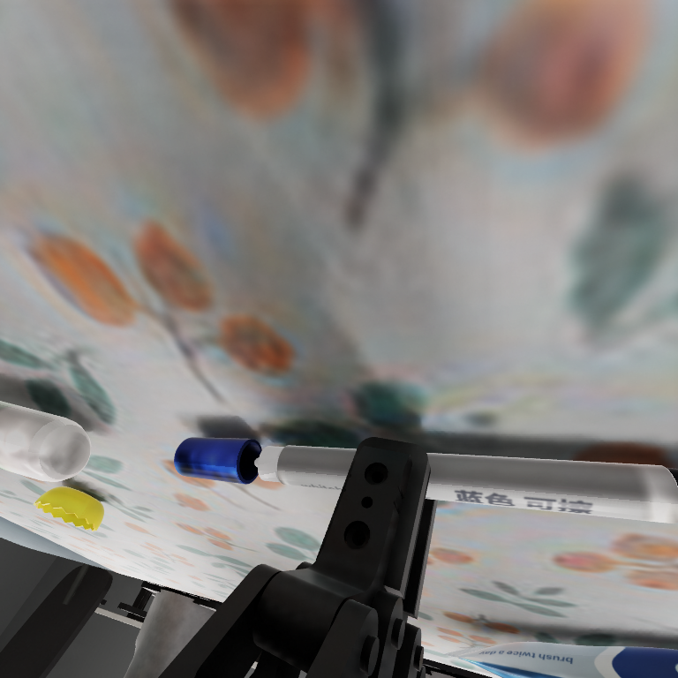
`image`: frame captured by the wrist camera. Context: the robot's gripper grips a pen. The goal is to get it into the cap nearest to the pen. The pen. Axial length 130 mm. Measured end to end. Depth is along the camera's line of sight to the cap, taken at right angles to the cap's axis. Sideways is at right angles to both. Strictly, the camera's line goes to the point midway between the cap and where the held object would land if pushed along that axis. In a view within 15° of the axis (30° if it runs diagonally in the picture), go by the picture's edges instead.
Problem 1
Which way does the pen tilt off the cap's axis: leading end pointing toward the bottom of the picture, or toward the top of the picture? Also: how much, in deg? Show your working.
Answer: Leading end at [255, 462]
50 mm back along its center line: [382, 472]
If it were straight, that would be at [382, 472]
The difference has a component of 0.3 px toward the top of the picture
At about 3.24 px/mm, that's 0.3 / 3.24 = 0.1 mm
Its tail end leans asin(0.1 / 50) = 0° that way
So: 0 degrees
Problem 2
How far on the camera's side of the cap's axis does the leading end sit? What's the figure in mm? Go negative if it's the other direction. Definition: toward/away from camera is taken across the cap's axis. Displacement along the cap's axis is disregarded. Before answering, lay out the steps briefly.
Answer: Leading end at [255, 462], cap at [250, 461]
Gap along the axis ≈ 0.9 mm
Pushed straight in, it lands at [253, 462]
Its miss has a component of 2.6 px further from the camera
Scale that way ≈ 1.53 px/mm
Offset = 2.6 / 1.53 = 1.7 mm
So: -1.7
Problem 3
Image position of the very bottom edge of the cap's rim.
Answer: [247, 480]
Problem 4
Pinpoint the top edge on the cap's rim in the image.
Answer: [253, 442]
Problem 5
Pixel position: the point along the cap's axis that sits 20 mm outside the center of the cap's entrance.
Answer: [297, 464]
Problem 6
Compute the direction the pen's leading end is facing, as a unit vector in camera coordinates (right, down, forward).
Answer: [-0.93, 0.06, 0.36]
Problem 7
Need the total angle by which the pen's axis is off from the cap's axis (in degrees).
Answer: 0 degrees
